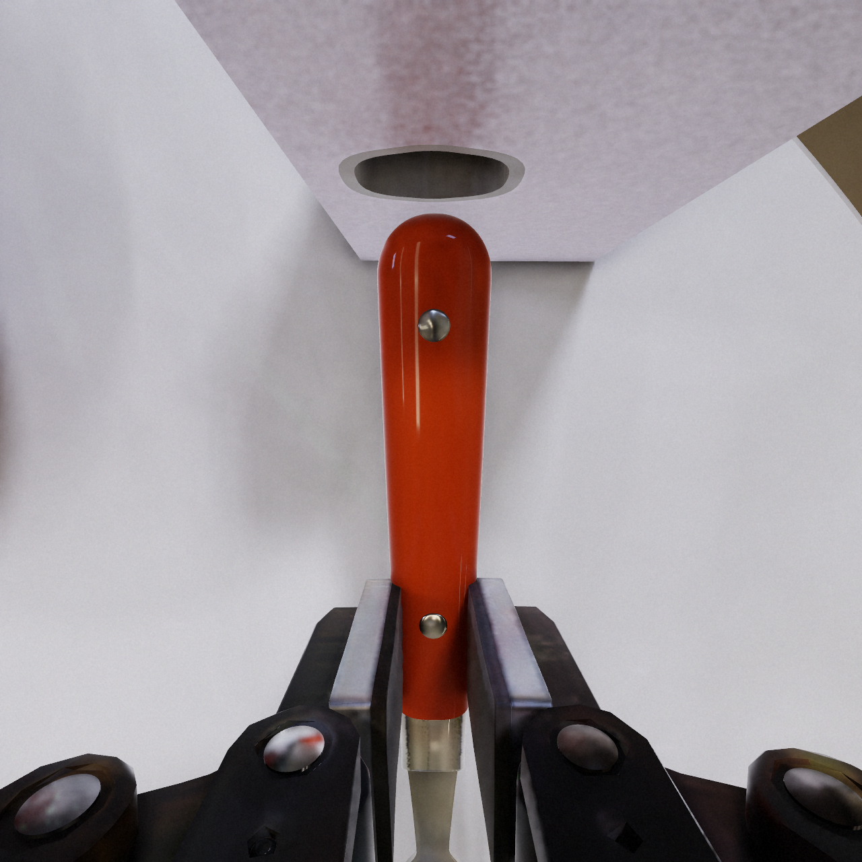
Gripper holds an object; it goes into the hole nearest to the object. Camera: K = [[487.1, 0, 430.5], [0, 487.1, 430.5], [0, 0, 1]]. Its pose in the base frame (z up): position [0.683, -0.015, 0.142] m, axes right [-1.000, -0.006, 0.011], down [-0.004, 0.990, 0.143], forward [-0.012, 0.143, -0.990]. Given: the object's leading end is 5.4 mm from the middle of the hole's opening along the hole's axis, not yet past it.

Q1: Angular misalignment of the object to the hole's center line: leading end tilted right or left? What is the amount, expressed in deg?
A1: 0 deg

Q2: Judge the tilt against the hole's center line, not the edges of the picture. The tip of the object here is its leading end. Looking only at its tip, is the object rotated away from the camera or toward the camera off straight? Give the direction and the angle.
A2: Toward the camera, 4°

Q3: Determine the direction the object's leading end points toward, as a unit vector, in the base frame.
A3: [0.00, -1.00, 0.08]

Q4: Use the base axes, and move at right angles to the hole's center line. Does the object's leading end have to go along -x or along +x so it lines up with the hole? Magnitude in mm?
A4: 0.5 mm +x

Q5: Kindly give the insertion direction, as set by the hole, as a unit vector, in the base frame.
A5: [0.00, -1.00, 0.00]

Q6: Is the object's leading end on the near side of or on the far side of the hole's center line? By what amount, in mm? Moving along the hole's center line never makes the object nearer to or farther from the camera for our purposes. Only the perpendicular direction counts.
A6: 0.4 mm to the near side

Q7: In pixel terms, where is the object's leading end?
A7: [434, 214]

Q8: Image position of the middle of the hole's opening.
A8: [431, 178]

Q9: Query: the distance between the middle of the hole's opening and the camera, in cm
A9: 8.4 cm

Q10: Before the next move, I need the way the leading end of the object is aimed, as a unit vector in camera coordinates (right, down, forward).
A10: [0.00, -0.98, -0.22]

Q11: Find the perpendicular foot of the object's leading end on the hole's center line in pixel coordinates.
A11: [431, 215]

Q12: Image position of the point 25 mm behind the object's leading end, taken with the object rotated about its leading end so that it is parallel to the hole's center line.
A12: [433, 377]

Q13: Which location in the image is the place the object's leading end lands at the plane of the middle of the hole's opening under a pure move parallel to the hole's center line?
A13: [434, 177]
